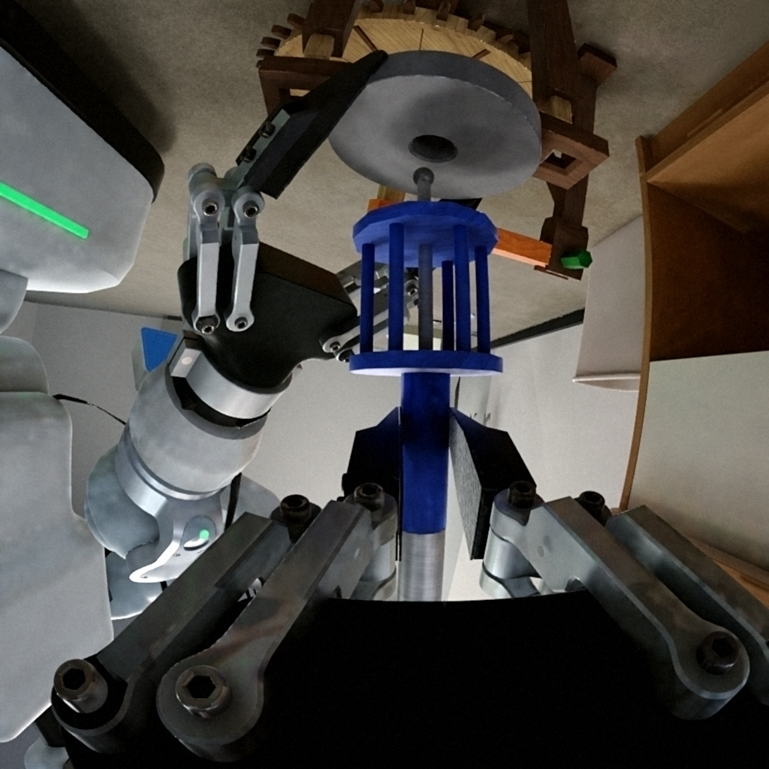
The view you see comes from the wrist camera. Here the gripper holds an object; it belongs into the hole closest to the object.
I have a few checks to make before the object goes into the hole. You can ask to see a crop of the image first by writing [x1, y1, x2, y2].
[380, 100, 530, 250]
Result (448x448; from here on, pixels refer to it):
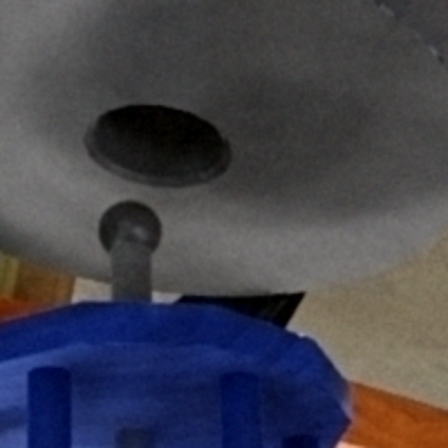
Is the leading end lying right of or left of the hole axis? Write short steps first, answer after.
Leading end at (129, 204), hole at (157, 147)
Gap along the axis ≈ 8.1 mm
Pushed straight in, it lands at (137, 154)
Its miss has a component of 19.6 px left
Scale that way ≈ 7.97 px/mm
Offset = 19.6 / 7.97 = 2.5 mm
Answer: left
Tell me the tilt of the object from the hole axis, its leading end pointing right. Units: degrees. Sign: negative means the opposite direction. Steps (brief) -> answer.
Leading end at (129, 204)
20 mm back along its center line: (132, 343)
If it were straight, that would be at (108, 341)
The difference has a component of 24.7 px right
At about 8.47 px/mm, that's 24.7 / 8.47 = 2.9 mm
Its back end leans asin(2.9 / 20) = 8° that way, so its leading end points left
Answer: -8
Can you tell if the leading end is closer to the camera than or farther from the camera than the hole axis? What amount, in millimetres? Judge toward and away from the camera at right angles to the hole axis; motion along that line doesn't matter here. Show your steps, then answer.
Leading end at (129, 204), hole at (157, 147)
Gap along the axis ≈ 8.1 mm
Pushed straight in, it lands at (137, 154)
Its miss has a component of 9.9 px farther from the camera
Scale that way ≈ 4.33 px/mm
Offset = 9.9 / 4.33 = 2.3 mm
Answer: farther, 2.3 mm
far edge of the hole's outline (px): (151, 184)
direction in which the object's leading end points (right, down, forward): [0.01, -1.00, 0.02]
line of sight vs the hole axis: 54°
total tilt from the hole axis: 8°
